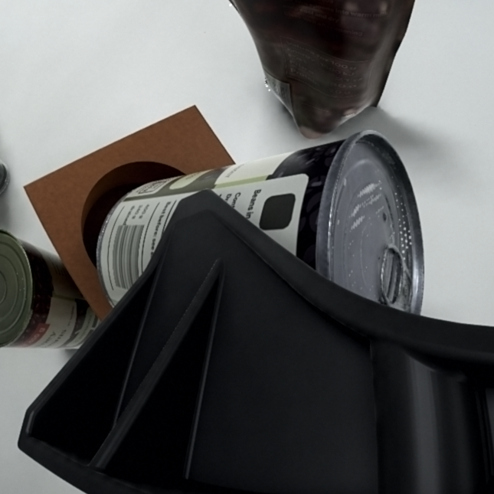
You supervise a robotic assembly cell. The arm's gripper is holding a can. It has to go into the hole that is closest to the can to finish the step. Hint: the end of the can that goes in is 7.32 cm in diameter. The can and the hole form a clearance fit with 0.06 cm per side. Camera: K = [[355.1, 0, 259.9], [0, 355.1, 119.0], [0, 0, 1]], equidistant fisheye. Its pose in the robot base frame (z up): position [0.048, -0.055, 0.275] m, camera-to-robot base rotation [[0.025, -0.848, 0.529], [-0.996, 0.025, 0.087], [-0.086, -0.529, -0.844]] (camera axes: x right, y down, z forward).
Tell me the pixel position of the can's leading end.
(165, 258)

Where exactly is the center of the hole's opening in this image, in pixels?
(151, 226)

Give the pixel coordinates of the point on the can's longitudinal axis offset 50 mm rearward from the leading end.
(243, 262)

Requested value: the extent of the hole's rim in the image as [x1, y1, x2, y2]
[81, 161, 217, 296]

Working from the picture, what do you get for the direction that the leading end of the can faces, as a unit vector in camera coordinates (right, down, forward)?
[-0.77, 0.24, 0.59]

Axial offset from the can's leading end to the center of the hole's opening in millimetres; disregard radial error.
Can't tell exactly from nearly end-on: about 9 to 29 mm. A look from the side would help.

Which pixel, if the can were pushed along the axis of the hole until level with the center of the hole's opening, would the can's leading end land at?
(159, 261)

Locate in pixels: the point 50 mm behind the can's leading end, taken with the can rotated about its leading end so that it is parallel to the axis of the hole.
(192, 240)

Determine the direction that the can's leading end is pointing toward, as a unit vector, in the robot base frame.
[0.09, 0.82, -0.56]

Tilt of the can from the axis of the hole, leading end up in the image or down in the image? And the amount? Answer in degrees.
up, 6°

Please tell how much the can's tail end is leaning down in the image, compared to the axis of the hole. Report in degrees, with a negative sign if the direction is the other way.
6

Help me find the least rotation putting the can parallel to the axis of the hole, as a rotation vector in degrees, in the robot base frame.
[-25, 5, 3]

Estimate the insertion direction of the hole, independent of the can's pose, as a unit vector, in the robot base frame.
[0.00, 0.51, -0.86]

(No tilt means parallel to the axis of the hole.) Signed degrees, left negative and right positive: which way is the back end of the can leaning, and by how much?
+25°

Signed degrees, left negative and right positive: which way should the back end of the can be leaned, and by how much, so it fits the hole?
-25°

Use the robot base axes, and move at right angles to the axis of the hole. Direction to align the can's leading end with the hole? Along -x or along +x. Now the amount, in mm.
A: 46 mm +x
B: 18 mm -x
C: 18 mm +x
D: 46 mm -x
C

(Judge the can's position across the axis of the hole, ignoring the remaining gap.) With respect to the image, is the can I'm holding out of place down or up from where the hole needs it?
down

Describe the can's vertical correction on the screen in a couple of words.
Move it up
